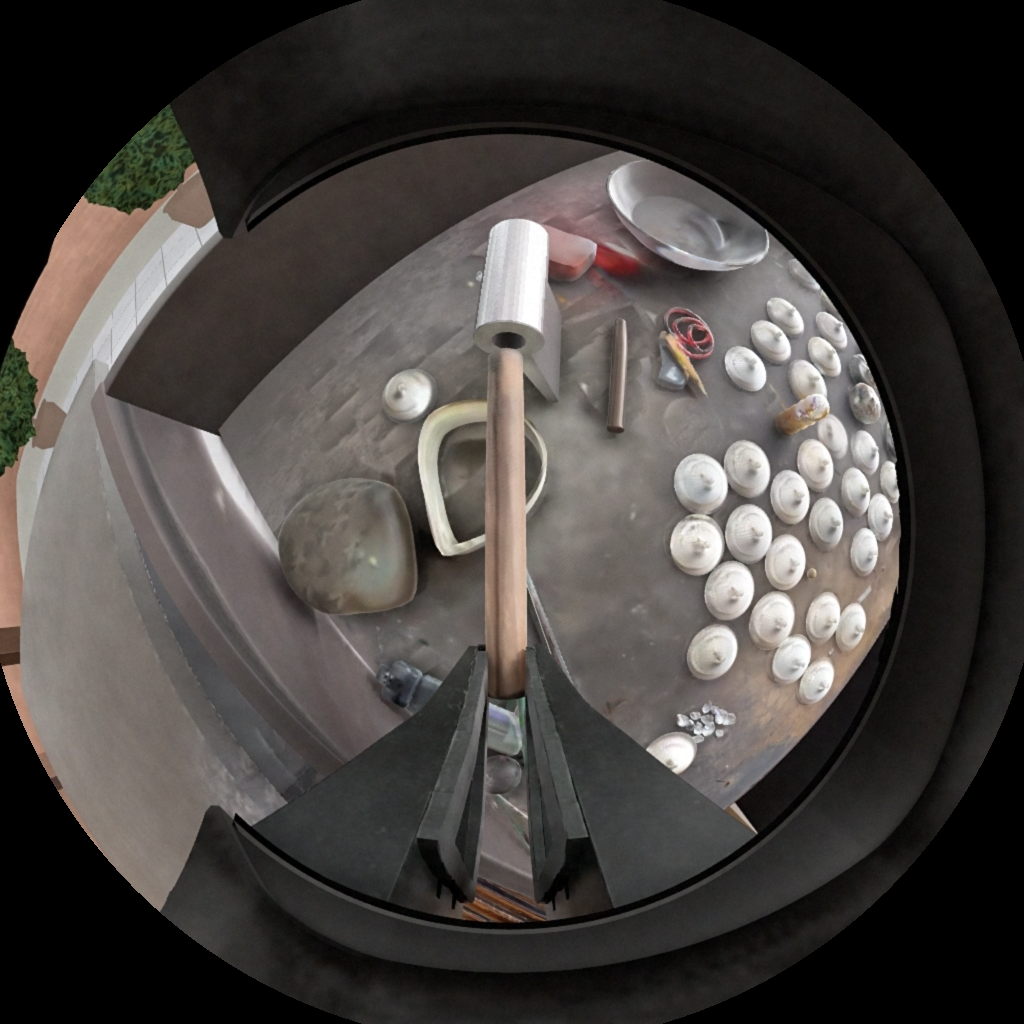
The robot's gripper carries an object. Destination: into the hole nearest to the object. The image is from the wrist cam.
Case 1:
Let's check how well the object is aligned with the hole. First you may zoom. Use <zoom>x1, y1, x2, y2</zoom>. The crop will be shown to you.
<zoom>390, 240, 640, 490</zoom>
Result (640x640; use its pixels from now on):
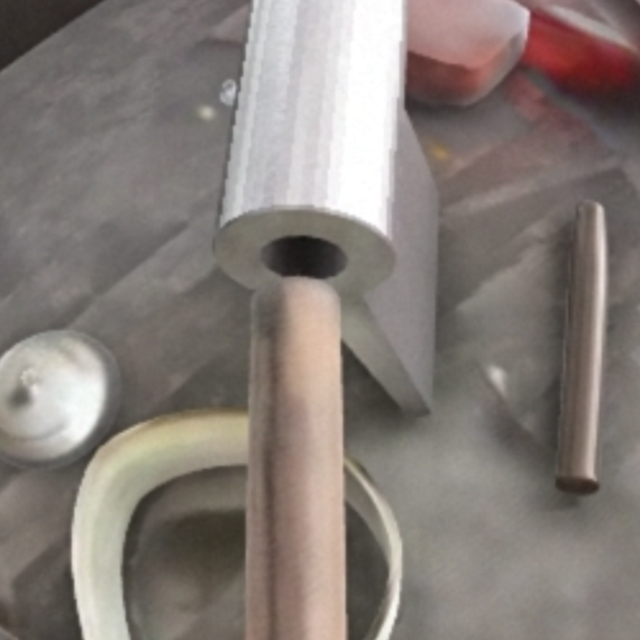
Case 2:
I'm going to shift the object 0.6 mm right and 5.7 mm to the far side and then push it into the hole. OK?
No. Tilt the object's rear end 4° left and 8° to the far side, pivoting on its leading end. Then make that move, and slide it straight in.
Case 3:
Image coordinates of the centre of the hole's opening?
(303, 258)
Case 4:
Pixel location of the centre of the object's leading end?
(295, 302)
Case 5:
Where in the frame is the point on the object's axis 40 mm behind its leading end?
(295, 601)
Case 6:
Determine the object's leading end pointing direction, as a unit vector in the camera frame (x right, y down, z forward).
[-0.01, -0.98, 0.21]
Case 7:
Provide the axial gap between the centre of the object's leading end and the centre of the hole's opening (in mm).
10.0 mm
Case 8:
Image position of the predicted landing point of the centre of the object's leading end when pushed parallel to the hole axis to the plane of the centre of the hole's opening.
(301, 236)
